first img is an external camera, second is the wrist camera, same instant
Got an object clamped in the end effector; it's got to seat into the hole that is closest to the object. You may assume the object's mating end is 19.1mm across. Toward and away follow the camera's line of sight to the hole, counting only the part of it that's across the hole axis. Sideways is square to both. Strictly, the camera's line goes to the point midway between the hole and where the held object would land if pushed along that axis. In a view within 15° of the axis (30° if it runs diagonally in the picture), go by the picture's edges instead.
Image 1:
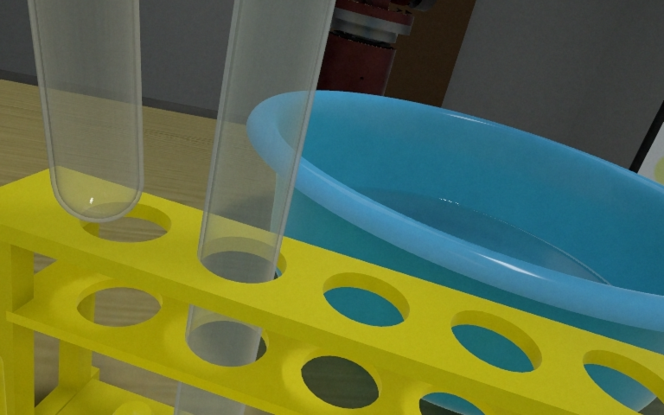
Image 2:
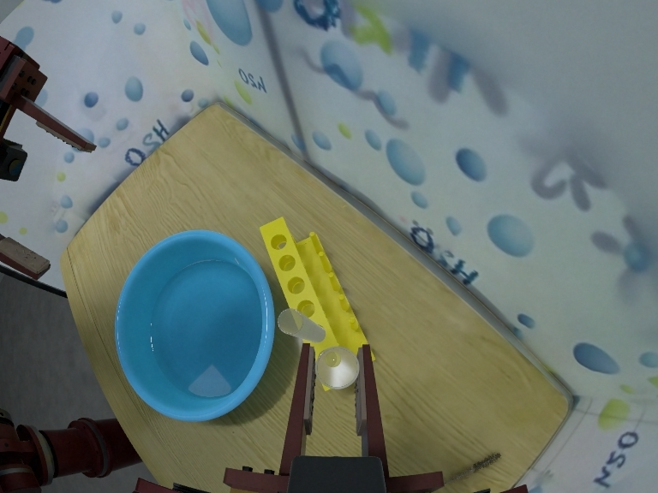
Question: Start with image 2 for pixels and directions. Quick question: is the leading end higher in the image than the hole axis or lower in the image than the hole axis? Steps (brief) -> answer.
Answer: Leading end at (332, 359), hole at (327, 358)
Gap along the axis ≈ 2.4 mm
Pushed straight in, it lands at (333, 359)
Its miss has a component of 0.5 px down in the image
Scale that way ≈ 0.87 px/mm
Offset = 0.5 / 0.87 = 0.6 mm
Answer: lower

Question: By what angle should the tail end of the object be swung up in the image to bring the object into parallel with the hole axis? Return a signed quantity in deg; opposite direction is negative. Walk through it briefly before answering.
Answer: Leading end at (332, 359)
50 mm back along its center line: (333, 360)
If it were straight, that would be at (327, 359)
The difference has a component of 0.6 px down in the image
At about 1.03 px/mm, that's 0.6 / 1.03 = 0.6 mm
Its tail end leans asin(0.6 / 50) = 1° that way, so its leading end points up in the image
Answer: +1
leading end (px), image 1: (102, 217)
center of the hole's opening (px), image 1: (127, 220)
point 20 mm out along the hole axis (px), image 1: (132, 147)
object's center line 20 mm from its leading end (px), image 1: (96, 140)
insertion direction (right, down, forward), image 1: [-0.23, 0.89, 0.39]
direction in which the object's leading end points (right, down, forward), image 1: [-0.15, 0.87, 0.47]
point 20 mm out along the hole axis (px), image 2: (324, 358)
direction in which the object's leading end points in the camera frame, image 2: [0.00, 0.36, 0.93]
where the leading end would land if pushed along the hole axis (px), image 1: (101, 225)
